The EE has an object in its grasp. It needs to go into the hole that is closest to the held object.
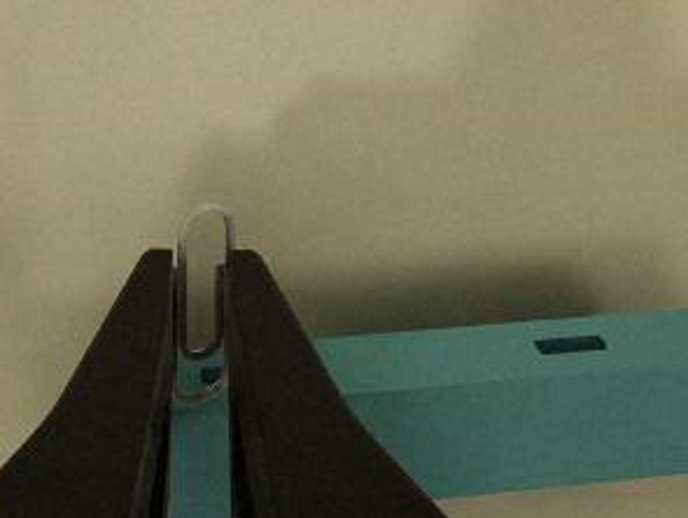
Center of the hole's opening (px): (237, 373)
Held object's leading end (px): (200, 402)
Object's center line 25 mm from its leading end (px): (201, 235)
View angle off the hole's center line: 48°
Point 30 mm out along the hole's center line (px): (240, 165)
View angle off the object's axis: 41°
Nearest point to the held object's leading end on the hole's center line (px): (237, 365)
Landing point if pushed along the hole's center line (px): (200, 410)
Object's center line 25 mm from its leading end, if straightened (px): (200, 222)
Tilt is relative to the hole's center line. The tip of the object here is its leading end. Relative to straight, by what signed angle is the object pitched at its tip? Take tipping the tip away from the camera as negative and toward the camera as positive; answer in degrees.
-5°
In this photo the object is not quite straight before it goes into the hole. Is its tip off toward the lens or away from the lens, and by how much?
Away from the lens, 5°
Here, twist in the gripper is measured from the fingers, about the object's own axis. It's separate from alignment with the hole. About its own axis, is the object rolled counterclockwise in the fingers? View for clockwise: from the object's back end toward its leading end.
Yes
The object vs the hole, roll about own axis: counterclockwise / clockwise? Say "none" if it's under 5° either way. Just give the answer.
Counterclockwise
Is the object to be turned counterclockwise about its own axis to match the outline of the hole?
No
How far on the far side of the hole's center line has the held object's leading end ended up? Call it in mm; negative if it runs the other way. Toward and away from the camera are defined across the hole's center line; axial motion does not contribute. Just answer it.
-6.1
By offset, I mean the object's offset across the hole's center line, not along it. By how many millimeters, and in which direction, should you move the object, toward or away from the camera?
6.1 mm away from the camera
